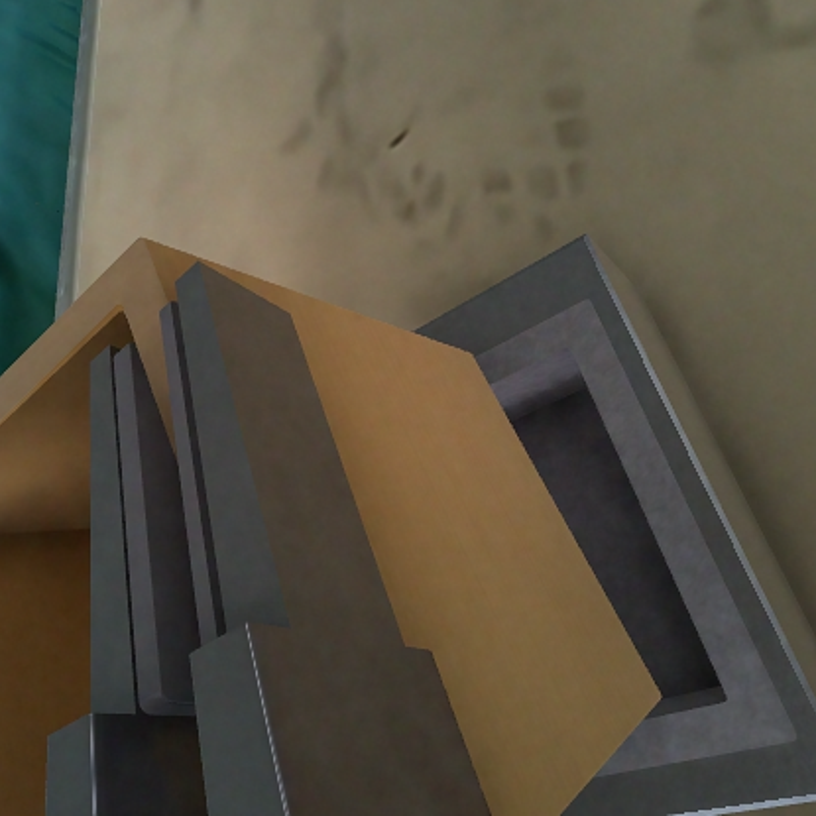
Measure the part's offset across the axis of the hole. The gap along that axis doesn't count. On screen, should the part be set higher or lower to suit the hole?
higher

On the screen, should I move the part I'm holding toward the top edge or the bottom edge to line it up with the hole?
top

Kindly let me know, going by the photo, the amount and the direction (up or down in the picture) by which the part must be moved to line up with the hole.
Up, 4.2 mm

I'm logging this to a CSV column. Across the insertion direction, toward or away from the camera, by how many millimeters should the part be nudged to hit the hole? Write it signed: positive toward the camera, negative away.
7.8

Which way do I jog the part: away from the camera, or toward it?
toward

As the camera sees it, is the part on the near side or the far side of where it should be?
the far side

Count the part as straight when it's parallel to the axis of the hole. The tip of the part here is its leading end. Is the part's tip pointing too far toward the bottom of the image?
No

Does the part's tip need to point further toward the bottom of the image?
Yes

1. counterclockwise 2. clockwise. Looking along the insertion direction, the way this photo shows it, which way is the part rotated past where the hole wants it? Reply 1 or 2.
1

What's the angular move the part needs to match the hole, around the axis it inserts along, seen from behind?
6 degrees clockwise

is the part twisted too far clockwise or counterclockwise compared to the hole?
counterclockwise
